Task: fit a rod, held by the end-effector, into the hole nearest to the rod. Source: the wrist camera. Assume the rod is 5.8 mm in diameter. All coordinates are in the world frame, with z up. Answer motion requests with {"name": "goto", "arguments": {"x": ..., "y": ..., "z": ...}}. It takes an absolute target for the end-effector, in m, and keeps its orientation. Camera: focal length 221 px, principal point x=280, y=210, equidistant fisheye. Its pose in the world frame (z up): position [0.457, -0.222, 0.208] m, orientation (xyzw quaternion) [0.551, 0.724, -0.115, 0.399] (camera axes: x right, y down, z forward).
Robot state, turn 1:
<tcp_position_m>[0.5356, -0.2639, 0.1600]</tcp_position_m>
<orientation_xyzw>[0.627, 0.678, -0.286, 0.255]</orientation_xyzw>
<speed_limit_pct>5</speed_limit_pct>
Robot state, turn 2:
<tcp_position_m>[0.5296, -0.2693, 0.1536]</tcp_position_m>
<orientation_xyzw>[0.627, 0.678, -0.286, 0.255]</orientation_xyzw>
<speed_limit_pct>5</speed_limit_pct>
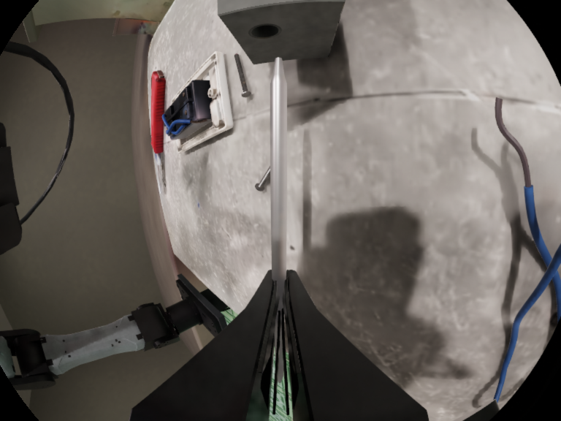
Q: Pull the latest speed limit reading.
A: 5%
